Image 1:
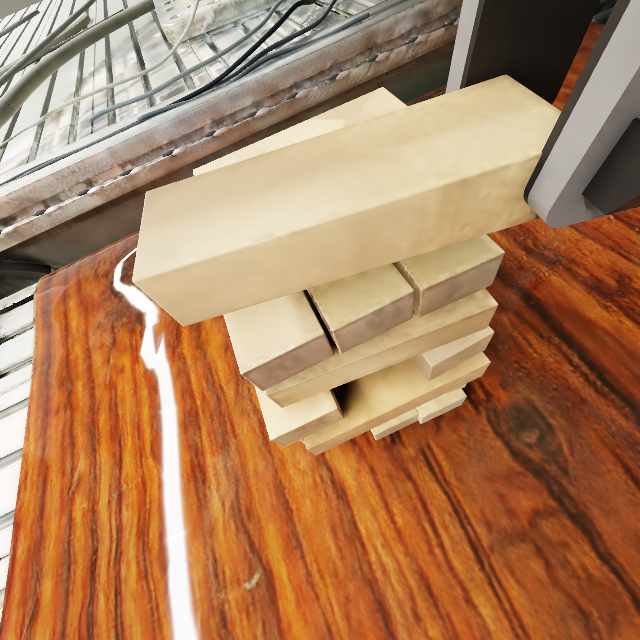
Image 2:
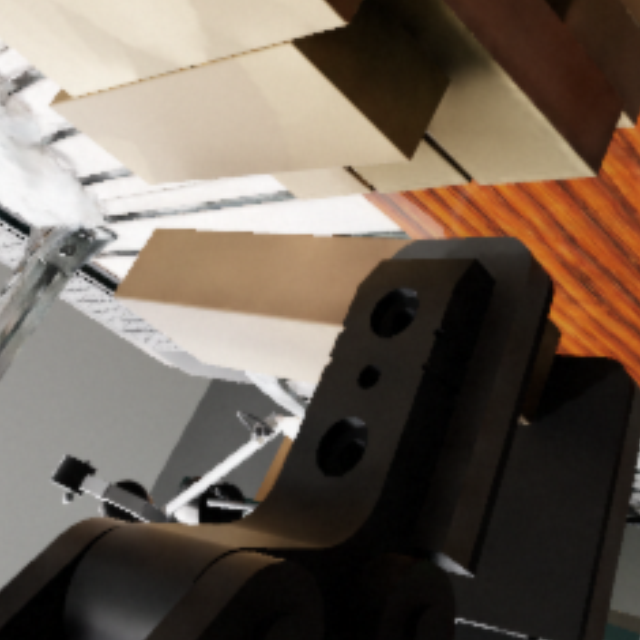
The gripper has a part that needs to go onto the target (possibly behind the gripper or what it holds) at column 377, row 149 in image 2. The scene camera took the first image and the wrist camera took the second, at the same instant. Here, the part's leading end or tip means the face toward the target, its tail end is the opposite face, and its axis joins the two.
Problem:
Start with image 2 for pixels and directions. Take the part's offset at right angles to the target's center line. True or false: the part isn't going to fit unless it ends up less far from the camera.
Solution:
True

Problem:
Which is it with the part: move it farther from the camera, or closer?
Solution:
Move it closer to the camera, 2.6 mm.

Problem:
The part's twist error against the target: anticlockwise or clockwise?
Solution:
The twist error is clockwise.

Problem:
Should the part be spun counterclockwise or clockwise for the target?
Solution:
Counterclockwise

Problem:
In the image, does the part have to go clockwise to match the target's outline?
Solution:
No.

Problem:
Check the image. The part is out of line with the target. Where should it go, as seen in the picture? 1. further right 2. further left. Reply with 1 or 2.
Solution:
2

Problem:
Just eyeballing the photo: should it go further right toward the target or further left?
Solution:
It should go further left.

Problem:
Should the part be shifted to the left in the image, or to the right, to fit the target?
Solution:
It should be shifted to the left.
